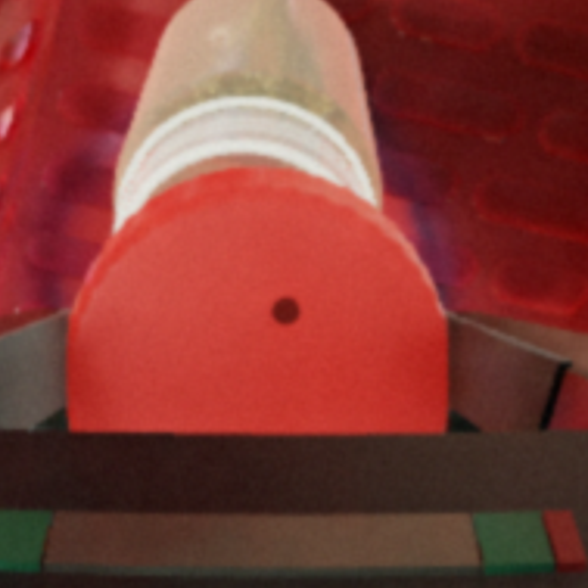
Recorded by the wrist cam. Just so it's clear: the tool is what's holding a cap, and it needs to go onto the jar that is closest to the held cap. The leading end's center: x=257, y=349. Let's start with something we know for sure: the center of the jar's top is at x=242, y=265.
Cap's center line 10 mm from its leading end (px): x=257, y=369
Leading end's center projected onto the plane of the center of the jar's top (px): x=261, y=262

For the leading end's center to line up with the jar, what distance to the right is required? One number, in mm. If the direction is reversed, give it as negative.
-2.5

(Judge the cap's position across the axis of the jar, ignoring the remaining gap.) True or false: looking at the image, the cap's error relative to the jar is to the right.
True
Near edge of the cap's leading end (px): x=269, y=164
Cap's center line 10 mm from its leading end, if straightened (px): x=256, y=389

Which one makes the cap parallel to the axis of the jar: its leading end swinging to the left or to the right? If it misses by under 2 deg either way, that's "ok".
ok

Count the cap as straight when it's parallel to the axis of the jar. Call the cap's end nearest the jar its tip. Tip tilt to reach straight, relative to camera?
13° toward the camera.

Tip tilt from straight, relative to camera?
13° away from the camera.
